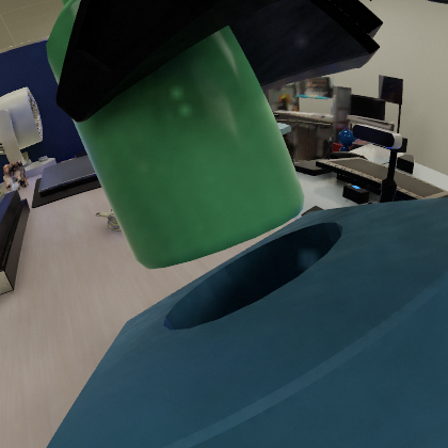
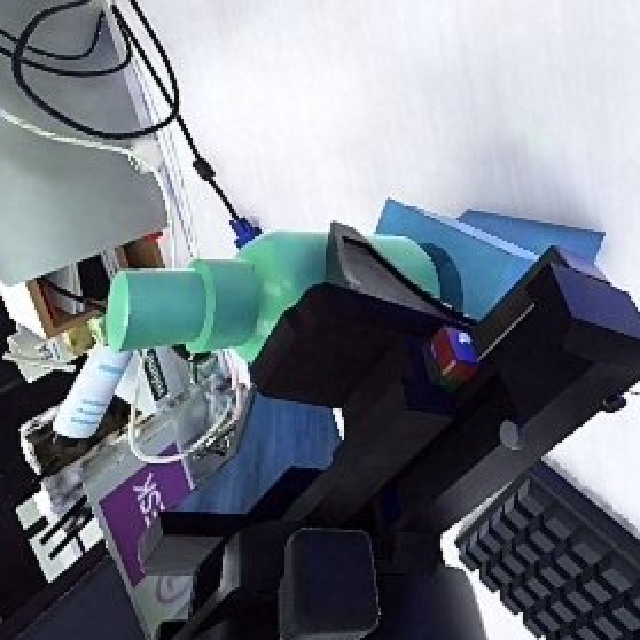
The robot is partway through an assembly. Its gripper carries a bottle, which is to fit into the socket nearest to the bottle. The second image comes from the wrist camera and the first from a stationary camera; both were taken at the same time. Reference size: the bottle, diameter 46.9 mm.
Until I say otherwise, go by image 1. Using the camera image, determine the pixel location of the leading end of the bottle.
[221, 232]
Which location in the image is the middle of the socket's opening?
[249, 270]
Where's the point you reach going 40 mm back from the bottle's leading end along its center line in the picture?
[163, 97]
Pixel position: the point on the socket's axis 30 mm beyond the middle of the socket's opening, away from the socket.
[189, 171]
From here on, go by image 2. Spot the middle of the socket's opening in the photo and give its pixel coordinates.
[417, 299]
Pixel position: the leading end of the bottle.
[398, 289]
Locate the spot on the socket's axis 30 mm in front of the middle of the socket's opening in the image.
[366, 291]
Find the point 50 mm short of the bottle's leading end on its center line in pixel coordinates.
[306, 296]
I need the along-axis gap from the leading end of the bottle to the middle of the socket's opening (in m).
0.0121 m
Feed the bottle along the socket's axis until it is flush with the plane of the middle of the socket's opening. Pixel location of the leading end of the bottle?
[418, 292]
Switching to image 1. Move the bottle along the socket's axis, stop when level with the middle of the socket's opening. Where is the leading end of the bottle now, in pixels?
[243, 270]
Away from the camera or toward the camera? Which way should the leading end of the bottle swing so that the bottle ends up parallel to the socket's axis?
Toward
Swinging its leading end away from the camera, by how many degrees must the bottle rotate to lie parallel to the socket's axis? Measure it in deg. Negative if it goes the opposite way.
-6
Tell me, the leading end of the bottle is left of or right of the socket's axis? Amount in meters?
Left, 0.0014 m
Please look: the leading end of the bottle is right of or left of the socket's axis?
Left
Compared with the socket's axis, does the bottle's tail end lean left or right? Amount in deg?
Right, 10°
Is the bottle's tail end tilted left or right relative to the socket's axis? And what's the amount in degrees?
Right, 10°
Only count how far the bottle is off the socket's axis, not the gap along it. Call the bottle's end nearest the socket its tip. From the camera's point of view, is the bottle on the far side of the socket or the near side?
The far side
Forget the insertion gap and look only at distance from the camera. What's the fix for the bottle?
Move it toward the camera.
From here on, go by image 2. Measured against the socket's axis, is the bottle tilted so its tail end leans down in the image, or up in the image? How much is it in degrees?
Down, 9°
